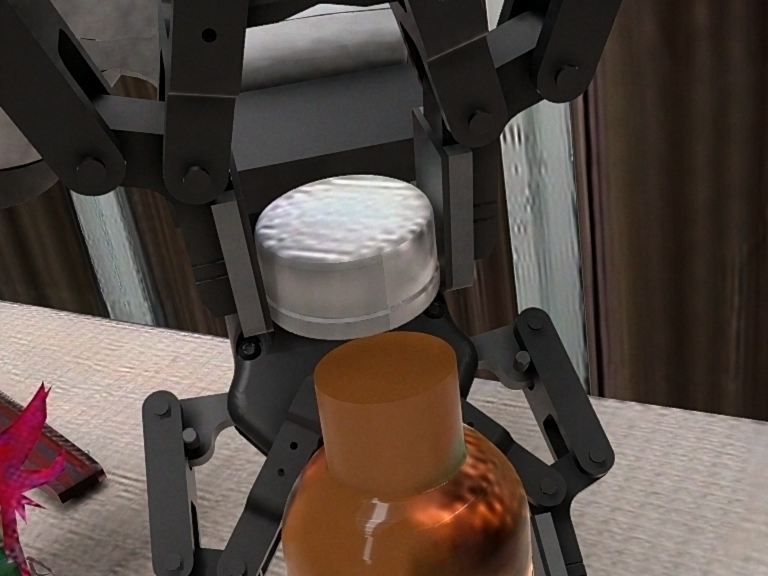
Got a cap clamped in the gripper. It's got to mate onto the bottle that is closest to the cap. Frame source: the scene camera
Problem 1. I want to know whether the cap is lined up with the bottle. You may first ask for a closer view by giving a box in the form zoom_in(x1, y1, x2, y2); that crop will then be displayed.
zoom_in(220, 210, 500, 490)
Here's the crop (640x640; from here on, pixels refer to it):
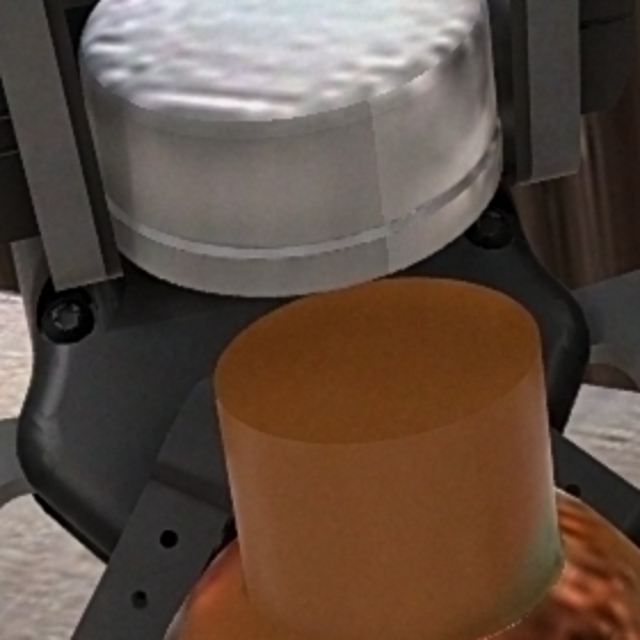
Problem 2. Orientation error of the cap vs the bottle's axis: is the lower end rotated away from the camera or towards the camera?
Away
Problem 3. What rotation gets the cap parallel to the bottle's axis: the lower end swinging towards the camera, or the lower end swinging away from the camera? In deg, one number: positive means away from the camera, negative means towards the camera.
-9
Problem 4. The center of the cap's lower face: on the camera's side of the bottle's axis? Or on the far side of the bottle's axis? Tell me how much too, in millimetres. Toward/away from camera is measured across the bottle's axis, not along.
Far side, 3 mm
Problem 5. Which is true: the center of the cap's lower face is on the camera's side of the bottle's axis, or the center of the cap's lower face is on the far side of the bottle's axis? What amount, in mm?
Far side, 3 mm
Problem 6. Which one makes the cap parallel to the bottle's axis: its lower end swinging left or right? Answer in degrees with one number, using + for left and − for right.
-1
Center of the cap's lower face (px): (301, 176)
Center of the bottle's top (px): (375, 355)
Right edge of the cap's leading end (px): (500, 145)
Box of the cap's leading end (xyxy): [100, 71, 503, 298]
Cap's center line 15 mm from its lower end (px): (281, 47)
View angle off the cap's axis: 57 degrees
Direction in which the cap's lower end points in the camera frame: [0.11, 0.83, 0.55]
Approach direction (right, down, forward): [0.14, 0.90, 0.41]
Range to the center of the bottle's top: 22.2 cm
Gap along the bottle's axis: 20 mm
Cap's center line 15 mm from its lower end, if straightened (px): (277, 37)
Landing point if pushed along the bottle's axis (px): (330, 348)
